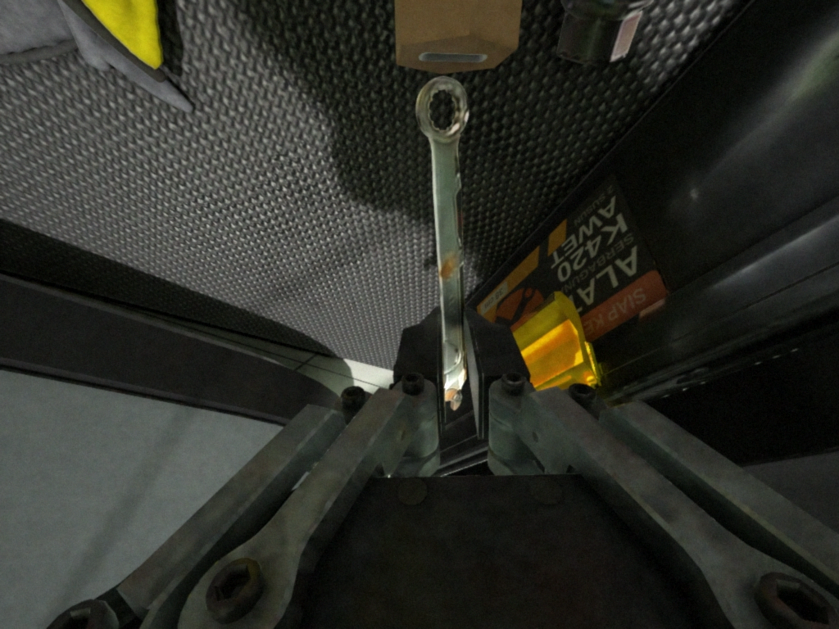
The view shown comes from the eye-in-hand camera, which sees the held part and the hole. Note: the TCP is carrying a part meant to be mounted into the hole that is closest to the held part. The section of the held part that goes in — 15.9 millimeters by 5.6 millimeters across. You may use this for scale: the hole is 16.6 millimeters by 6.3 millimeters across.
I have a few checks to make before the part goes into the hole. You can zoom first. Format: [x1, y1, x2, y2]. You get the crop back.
[290, 0, 610, 320]
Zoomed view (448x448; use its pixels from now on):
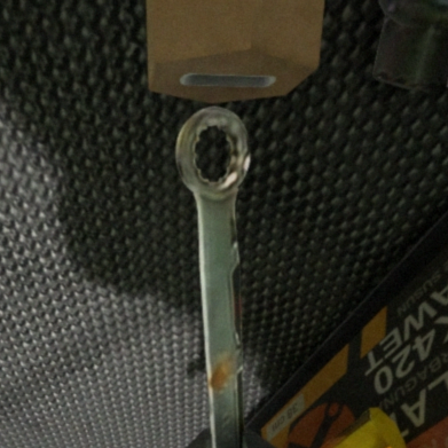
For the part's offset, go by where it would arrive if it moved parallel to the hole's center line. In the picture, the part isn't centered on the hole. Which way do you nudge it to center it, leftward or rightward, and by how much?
Rightward, 3 mm
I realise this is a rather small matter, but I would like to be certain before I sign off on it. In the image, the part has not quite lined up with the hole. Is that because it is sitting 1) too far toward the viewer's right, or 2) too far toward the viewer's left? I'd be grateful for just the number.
2
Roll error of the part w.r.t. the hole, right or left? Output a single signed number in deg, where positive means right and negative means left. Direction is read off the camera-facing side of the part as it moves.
21
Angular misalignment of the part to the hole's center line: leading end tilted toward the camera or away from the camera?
Toward
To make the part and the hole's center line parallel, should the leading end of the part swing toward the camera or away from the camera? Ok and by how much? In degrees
7° away
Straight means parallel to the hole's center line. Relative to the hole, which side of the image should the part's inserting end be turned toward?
Right
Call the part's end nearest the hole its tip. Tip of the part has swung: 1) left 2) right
1
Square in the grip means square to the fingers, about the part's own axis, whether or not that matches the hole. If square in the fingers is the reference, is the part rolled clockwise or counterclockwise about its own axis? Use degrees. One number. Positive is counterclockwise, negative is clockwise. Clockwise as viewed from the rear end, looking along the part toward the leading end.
-31
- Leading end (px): (212, 107)
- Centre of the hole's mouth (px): (227, 80)
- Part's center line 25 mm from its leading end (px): (216, 243)
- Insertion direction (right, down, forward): [-0.01, -0.92, -0.40]
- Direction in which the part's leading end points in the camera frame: [-0.07, -0.86, -0.51]
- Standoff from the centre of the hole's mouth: 4 mm
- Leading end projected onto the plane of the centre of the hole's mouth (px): (212, 81)
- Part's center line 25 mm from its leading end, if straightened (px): (209, 244)
